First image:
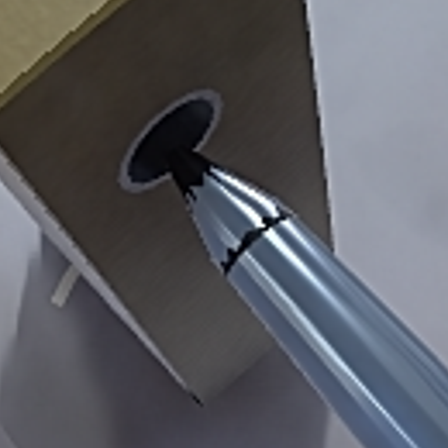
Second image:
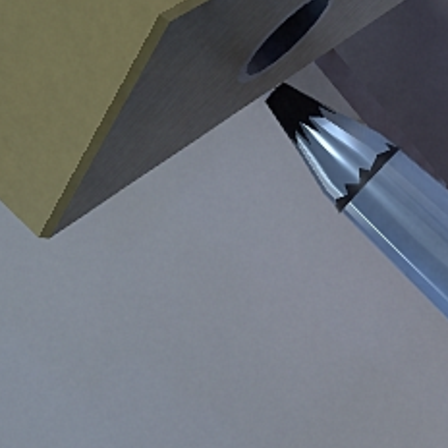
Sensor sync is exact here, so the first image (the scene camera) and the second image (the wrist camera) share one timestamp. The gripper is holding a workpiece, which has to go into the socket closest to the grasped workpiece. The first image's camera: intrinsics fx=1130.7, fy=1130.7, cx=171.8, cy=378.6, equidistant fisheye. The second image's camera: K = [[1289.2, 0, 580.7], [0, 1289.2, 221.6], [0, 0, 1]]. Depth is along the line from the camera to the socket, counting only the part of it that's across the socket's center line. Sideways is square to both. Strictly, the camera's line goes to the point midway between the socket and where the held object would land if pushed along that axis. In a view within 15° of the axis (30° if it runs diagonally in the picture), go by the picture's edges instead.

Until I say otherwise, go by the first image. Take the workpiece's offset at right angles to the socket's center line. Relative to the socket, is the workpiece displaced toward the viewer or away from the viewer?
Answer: Toward the viewer
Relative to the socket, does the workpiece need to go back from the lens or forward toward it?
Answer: Back from the lens, 4.6 mm.
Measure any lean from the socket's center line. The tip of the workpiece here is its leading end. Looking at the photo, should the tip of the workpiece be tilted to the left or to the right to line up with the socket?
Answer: To the left.
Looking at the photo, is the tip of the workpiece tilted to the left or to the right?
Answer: To the right.
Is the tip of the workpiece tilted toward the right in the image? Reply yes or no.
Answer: yes
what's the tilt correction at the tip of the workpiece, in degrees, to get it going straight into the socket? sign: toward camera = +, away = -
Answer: -4.1°
